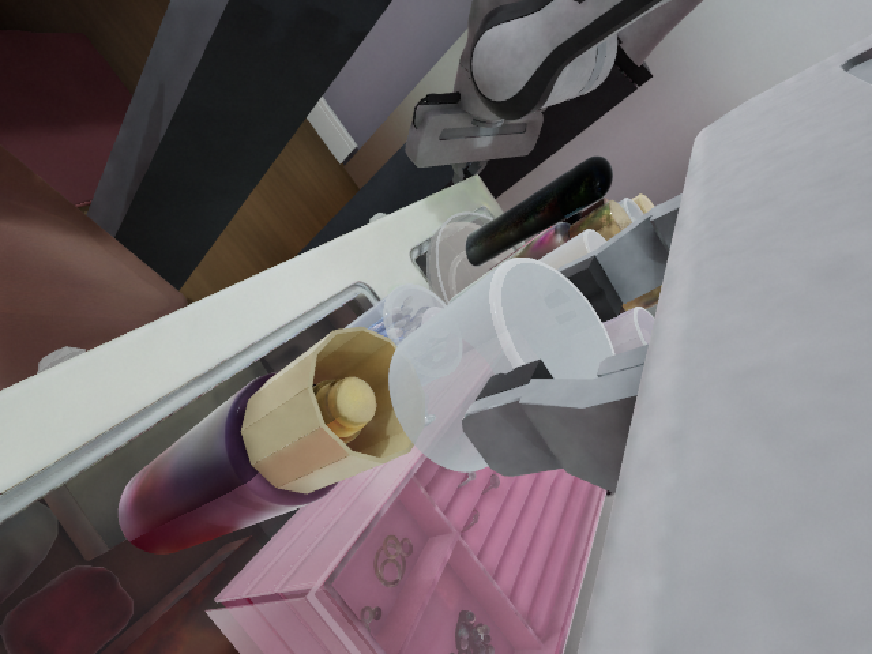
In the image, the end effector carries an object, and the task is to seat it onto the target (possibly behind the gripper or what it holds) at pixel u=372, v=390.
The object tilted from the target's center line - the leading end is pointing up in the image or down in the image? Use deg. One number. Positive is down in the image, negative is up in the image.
3
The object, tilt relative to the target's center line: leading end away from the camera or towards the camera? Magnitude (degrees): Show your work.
If it were straight, the object would be seen about 50° from end-on
It's seen about 46° from end-on
Its tail end leans 50 - 46 = 4° towards the camera, so its leading end points away from the camera
=> 4° away
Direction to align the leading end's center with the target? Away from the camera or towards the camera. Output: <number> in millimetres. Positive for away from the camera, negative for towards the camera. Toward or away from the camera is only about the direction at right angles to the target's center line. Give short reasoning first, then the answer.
Leading end at (452, 396), target at (372, 390)
Gap along the axis ≈ 8.2 mm
Pushed straight on, it lands at (435, 404)
Its miss has a component of 50.6 px away from the camera
Scale that way ≈ 2.25 px/mm
Offset = 50.6 / 2.25 = 22.5 mm
=> -22.5
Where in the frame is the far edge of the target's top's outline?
(416, 370)
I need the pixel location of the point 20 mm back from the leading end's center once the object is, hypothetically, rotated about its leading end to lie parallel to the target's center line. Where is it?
(498, 374)
